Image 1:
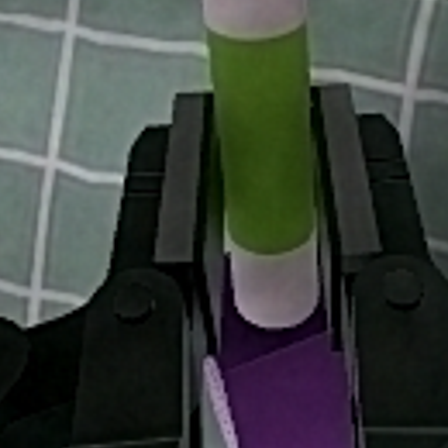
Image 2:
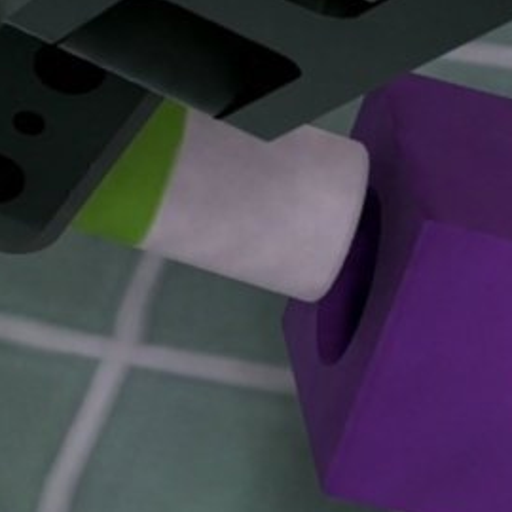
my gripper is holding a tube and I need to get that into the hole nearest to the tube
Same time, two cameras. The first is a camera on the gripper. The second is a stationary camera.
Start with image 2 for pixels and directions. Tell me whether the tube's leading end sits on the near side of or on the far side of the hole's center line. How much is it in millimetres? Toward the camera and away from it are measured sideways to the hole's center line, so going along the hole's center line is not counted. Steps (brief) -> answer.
Image 2: leading end at (341, 224), hole at (348, 276)
Image 1: leading end at (276, 298), hole at (276, 286)
Let g be the gap along the axis, d the offset away from image 2's camera, and s the offset downward in image 2
s ≈ -4.8 mm
In image 2 it looks 1.8 mm out along the axis: 0.96 g + 0.26 d = 1.8
In image 1 it looks -0.3 mm across the axis (right is positive): 0.79 d - 0.62 s = -0.3
Solving: g = 3.0 mm, d = -4.1 mm
=> Near side, 4.1 mm
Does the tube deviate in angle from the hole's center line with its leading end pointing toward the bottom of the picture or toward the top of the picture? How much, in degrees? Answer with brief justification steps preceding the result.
Leading end at (341, 224)
20 mm back along its center line: (147, 162)
If it were straight, that would be at (145, 175)
The difference has a component of 13.5 px toward the top of the picture
At about 10.41 px/mm, that's 13.5 / 10.41 = 1.3 mm
Its tail end leans asin(1.3 / 20) = 4° that way, so its leading end points toward the bottom of the picture
=> Down, 4°
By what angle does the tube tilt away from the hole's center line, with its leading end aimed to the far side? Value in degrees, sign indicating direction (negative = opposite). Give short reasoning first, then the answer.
If it were straight, the tube would be seen about 75° from end-on
It's seen about 78° from end-on
Its tail end leans 78 - 75 = 3° to the far side, so its leading end points to the near side
=> -3
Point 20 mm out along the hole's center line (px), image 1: (262, 209)
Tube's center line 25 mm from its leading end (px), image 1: (269, 196)
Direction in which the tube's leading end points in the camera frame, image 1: [0.07, 0.88, 0.47]
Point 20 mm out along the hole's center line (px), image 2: (155, 228)
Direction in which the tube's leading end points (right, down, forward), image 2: [0.93, 0.29, 0.23]
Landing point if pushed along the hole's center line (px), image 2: (370, 231)
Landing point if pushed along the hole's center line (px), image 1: (279, 309)
